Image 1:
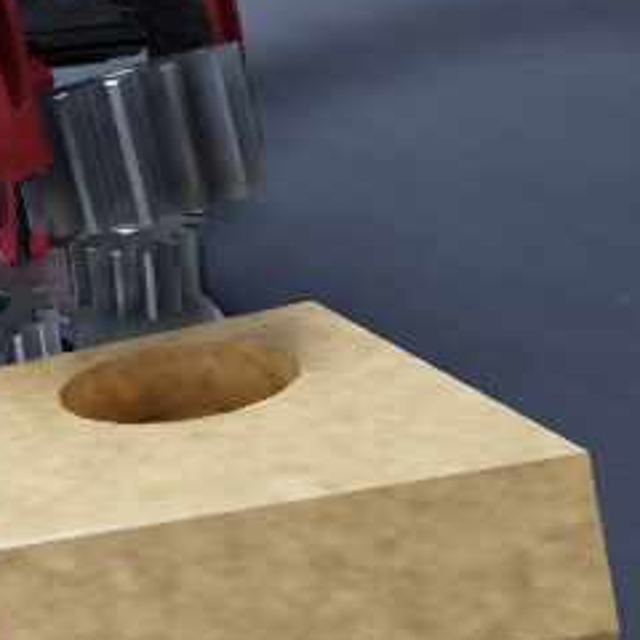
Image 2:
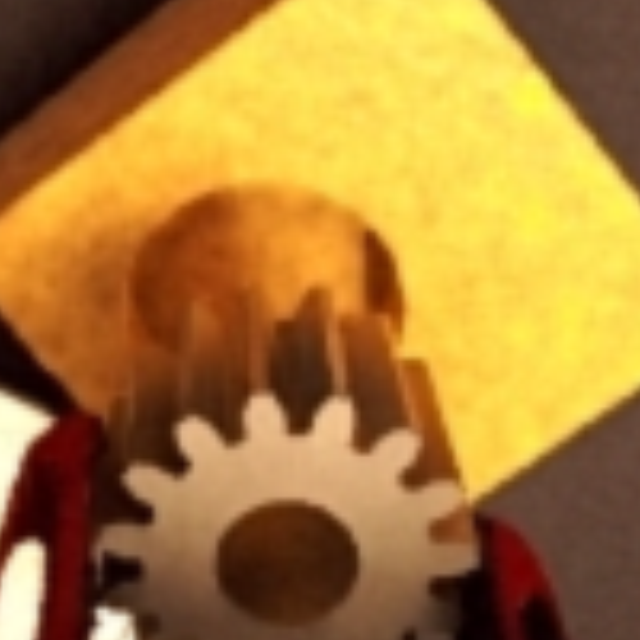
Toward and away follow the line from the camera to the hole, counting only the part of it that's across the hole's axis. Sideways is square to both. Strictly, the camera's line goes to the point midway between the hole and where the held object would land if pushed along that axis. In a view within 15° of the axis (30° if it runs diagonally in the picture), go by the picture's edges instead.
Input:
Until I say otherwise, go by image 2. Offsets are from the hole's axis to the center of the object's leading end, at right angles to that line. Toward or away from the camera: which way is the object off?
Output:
Toward the camera

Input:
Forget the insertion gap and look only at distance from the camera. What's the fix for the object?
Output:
Move it away from the camera.

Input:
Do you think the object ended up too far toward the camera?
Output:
Yes
